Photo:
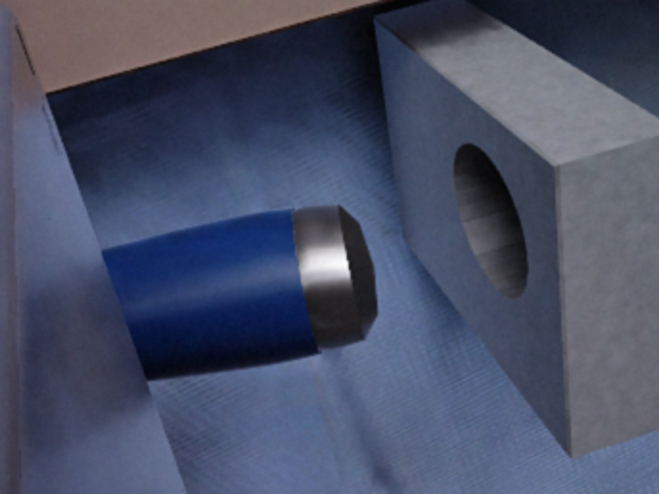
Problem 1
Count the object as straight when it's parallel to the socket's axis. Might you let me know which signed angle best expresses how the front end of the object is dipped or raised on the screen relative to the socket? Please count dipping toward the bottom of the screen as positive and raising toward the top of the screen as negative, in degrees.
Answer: +6°

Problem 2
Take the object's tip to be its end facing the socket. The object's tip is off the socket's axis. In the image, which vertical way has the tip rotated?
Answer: Down

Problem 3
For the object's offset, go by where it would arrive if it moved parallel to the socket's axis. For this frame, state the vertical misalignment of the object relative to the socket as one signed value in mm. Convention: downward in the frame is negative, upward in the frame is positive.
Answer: -2.3 mm

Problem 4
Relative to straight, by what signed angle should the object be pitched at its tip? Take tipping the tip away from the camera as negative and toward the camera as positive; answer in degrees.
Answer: -13°

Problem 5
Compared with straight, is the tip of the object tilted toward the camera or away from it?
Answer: The tip is tilted 13° toward the camera.

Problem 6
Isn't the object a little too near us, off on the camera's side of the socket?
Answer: Yes

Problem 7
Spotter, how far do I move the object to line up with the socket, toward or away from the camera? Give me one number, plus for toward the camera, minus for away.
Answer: -14.5 mm

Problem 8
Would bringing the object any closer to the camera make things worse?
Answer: Yes
